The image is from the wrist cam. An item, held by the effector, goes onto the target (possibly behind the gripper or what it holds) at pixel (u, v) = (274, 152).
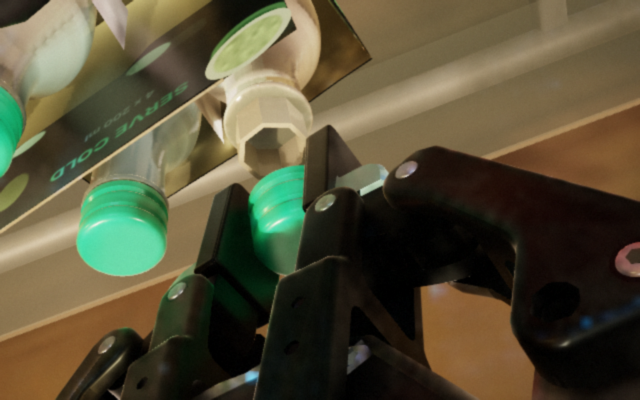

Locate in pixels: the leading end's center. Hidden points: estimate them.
(295, 200)
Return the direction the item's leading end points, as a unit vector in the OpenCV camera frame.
[-0.17, -0.70, 0.69]
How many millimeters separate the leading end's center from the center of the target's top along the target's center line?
14 mm
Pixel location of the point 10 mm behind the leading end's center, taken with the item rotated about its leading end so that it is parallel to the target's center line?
(301, 225)
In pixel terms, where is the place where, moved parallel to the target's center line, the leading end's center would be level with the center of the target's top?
(288, 168)
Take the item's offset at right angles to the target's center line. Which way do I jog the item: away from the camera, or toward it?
toward
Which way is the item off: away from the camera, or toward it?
away
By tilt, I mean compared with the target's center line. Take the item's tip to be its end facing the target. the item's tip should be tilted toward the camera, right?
no
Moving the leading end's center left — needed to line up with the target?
Yes
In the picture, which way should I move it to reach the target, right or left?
left
